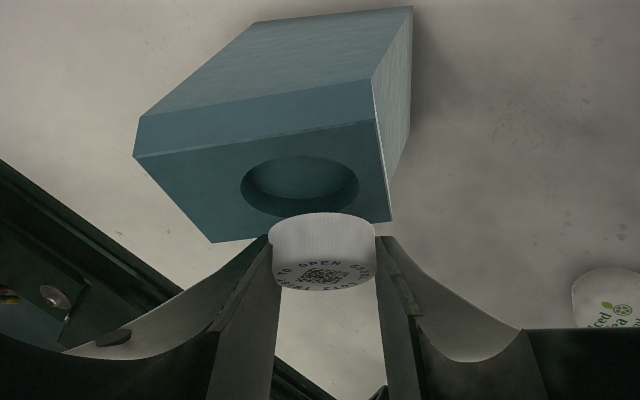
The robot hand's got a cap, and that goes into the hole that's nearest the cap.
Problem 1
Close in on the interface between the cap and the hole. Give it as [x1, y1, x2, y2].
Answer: [190, 100, 440, 350]
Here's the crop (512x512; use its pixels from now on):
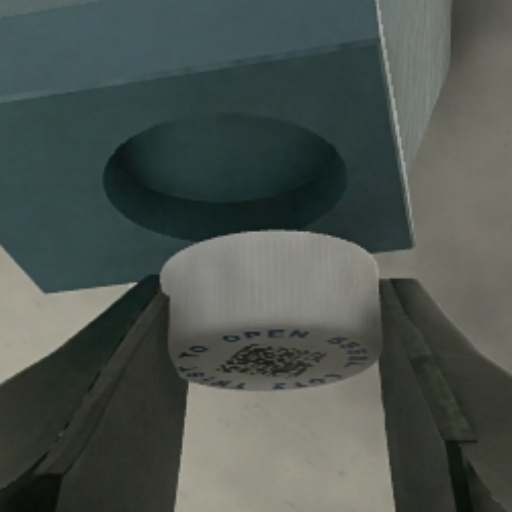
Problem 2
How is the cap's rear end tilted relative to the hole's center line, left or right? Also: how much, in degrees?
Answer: 0 deg
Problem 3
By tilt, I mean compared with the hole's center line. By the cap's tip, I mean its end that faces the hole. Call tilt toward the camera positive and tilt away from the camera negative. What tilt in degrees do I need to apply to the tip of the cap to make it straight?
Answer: -4°
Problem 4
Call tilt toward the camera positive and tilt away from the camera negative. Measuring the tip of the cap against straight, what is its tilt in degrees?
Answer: +4°
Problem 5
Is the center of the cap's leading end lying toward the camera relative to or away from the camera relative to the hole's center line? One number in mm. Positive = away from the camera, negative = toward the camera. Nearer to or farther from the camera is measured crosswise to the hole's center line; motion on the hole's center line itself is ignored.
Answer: +3.2
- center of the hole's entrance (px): (225, 184)
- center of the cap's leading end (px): (269, 275)
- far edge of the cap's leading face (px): (268, 313)
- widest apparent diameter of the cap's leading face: 218 px
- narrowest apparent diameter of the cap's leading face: 83 px
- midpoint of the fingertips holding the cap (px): (270, 272)
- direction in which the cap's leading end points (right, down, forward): [-0.03, -0.90, 0.44]
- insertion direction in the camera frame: [-0.03, -0.86, 0.51]
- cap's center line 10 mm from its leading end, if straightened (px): (271, 342)
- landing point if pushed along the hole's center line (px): (266, 195)
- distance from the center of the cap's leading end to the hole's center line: 6.6 mm
